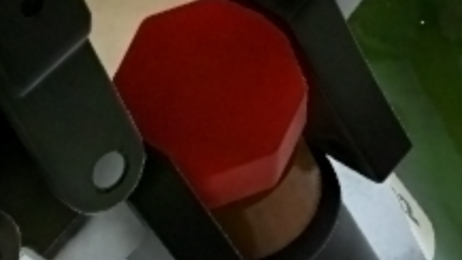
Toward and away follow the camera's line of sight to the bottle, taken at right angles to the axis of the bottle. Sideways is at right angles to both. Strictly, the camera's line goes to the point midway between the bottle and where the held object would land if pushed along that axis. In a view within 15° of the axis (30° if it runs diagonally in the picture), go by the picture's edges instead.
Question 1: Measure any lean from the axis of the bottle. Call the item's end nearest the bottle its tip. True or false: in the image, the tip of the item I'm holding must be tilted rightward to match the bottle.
True

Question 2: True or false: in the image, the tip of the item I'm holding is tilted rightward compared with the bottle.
False

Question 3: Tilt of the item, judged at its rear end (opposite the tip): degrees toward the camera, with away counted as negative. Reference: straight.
25°

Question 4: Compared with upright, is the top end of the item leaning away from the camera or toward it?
toward
